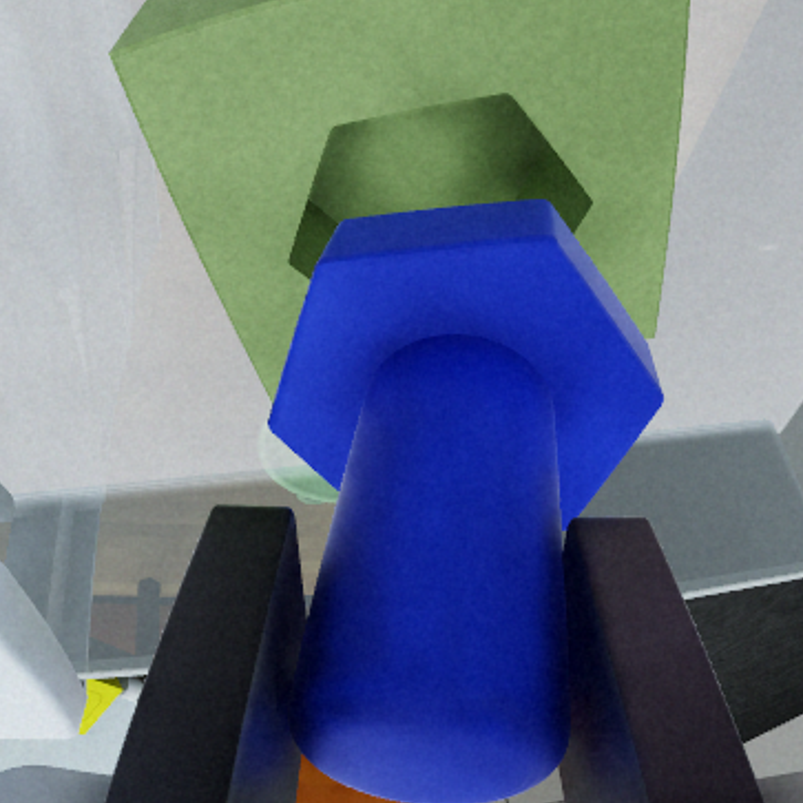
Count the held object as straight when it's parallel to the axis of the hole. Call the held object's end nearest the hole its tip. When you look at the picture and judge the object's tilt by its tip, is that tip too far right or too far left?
The tip is too far right.
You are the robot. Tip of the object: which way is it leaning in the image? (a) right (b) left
a
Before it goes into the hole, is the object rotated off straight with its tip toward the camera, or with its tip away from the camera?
It's rotated with its tip away from the camera.
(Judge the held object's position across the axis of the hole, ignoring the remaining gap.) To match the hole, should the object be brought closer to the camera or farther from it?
Farther
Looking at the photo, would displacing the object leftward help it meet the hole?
No
